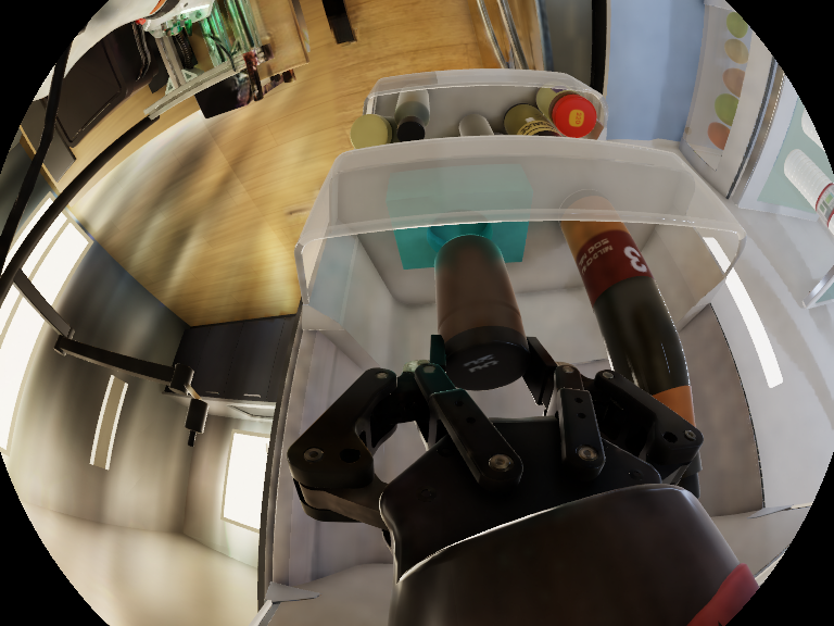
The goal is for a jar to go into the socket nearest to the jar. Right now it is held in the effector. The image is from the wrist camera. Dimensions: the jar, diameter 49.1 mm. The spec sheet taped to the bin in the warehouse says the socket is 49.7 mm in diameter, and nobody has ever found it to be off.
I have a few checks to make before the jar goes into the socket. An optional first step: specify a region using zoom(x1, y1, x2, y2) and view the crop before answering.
zoom(320, 220, 590, 490)
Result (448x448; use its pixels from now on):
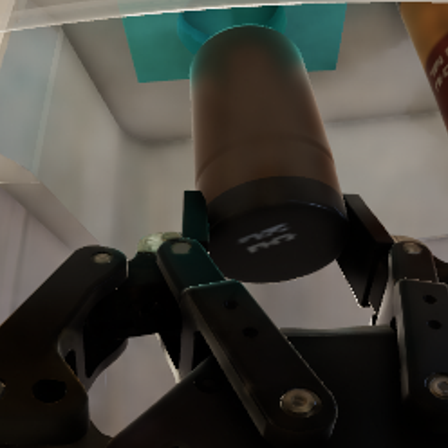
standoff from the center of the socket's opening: 20 mm
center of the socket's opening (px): (232, 26)
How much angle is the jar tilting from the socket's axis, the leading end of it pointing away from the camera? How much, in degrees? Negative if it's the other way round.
+9
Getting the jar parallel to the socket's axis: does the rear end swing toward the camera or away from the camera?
away
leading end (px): (245, 66)
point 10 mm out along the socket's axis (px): (233, 41)
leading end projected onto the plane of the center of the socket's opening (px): (241, 35)
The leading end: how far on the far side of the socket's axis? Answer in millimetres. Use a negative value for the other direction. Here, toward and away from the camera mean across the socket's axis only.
+6
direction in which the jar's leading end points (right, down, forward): [0.01, -0.74, 0.68]
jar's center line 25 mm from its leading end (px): (252, 105)
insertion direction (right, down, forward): [0.02, -0.84, 0.55]
